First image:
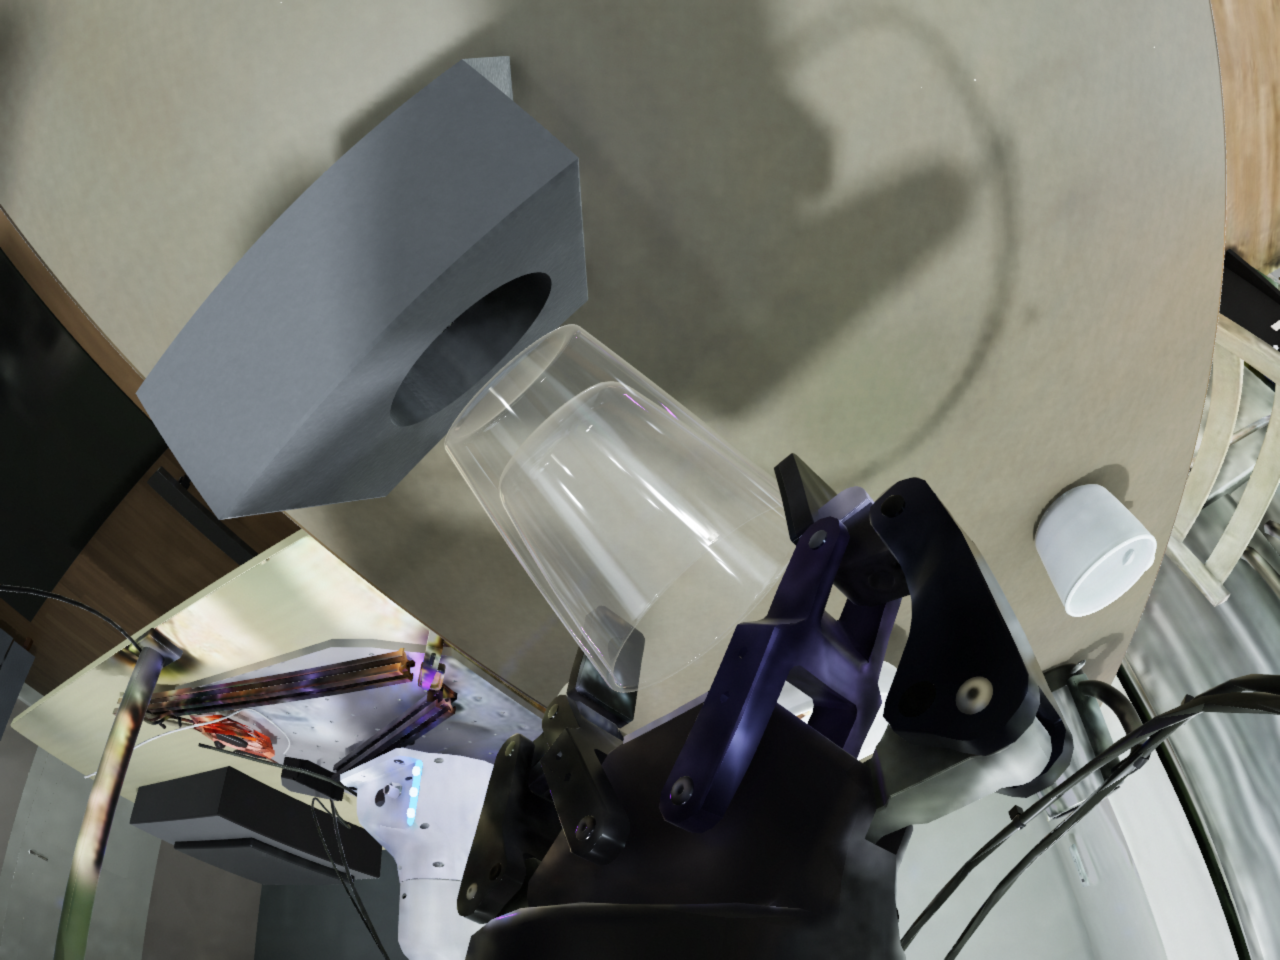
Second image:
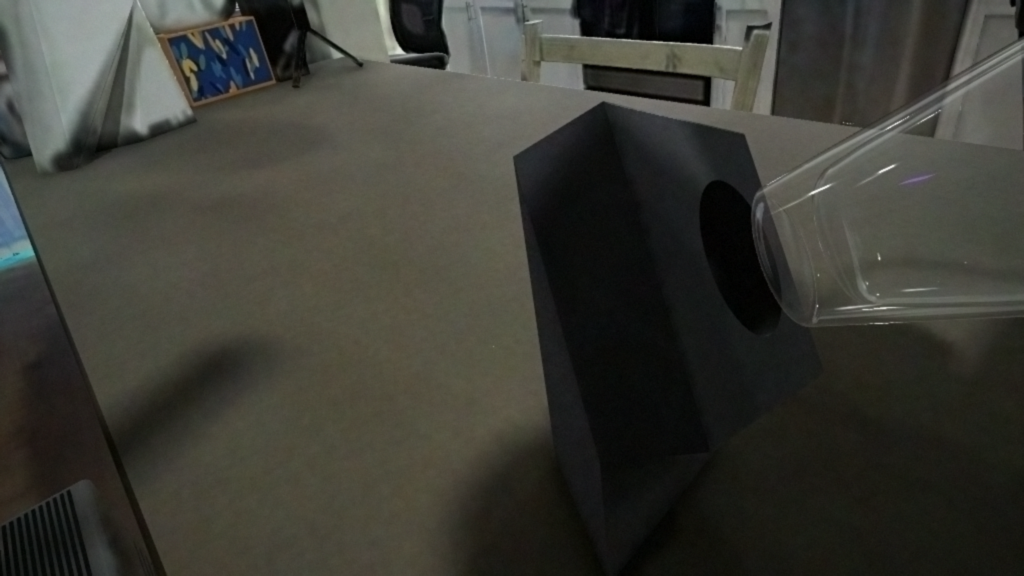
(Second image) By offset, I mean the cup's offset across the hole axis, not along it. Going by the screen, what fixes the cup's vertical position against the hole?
Bring it higher
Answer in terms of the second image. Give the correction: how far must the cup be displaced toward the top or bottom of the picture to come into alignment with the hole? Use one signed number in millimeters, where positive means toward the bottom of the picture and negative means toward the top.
-4 mm
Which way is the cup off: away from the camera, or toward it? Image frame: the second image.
away
